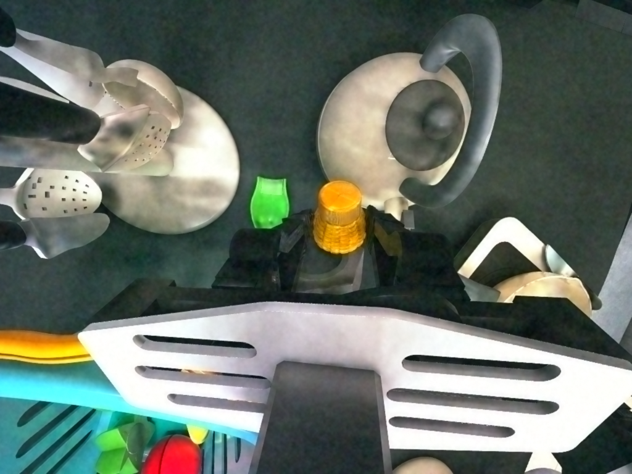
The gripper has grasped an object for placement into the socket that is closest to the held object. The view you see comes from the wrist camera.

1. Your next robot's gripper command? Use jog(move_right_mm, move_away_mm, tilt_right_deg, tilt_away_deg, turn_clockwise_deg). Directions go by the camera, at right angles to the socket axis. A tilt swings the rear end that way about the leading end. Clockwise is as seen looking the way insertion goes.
jog(-18.3, 1.6, 1, 18, 0)
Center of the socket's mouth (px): x=316, y=255
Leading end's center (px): x=339, y=232
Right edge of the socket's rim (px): x=342, y=254
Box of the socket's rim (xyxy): [290, 239, 342, 274]
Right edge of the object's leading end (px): x=365, y=231
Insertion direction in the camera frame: [0.05, 0.79, 0.61]
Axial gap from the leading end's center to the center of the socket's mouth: 23.5 mm
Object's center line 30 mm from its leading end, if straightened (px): x=339, y=195
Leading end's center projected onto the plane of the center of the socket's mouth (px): x=339, y=256
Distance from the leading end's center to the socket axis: 18.4 mm
